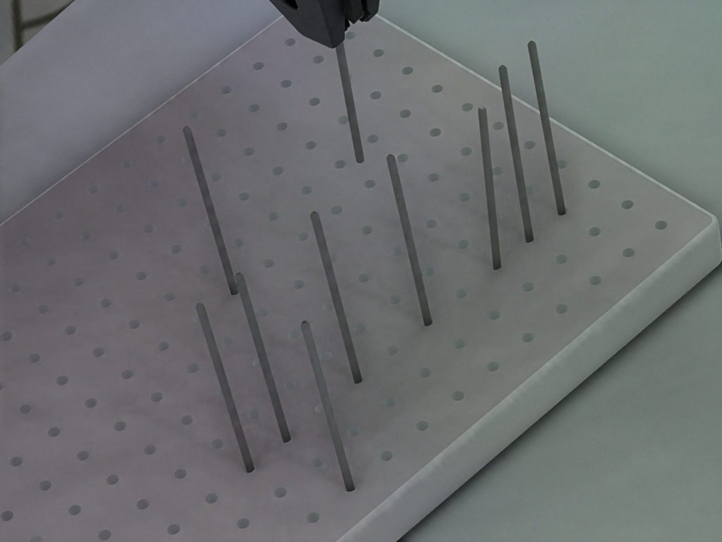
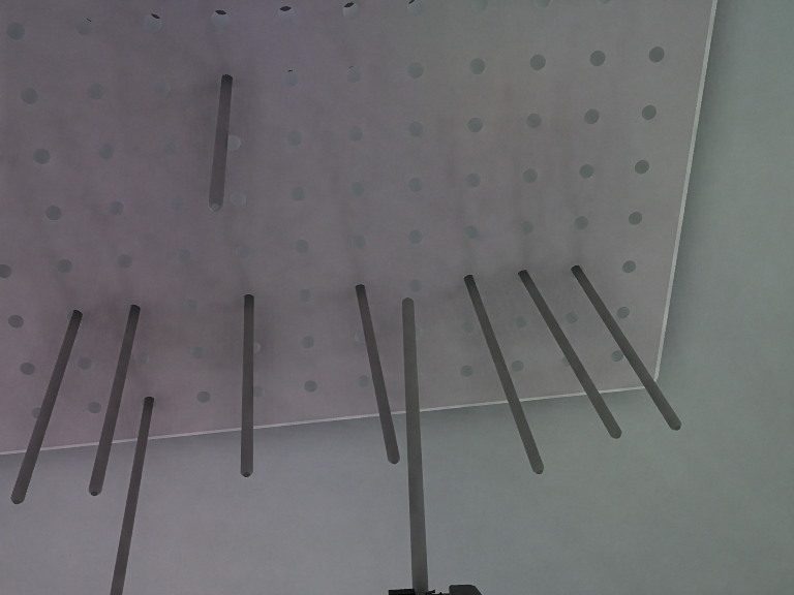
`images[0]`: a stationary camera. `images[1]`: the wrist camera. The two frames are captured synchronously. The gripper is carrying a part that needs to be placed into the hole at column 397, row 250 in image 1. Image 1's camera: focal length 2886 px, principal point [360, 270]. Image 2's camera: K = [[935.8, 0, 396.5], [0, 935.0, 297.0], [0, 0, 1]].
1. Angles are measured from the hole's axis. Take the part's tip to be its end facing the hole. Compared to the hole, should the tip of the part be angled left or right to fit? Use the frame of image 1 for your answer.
Right.
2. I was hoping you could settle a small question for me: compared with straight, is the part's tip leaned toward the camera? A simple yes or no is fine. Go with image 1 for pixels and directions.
No
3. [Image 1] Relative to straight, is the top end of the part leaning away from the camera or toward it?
It leans 14 degrees toward the camera.
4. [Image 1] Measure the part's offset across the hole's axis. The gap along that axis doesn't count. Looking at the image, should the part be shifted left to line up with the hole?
No
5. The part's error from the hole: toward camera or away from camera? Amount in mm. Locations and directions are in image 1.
Toward camera, 6 mm.
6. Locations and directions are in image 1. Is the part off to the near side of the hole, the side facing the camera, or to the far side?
near
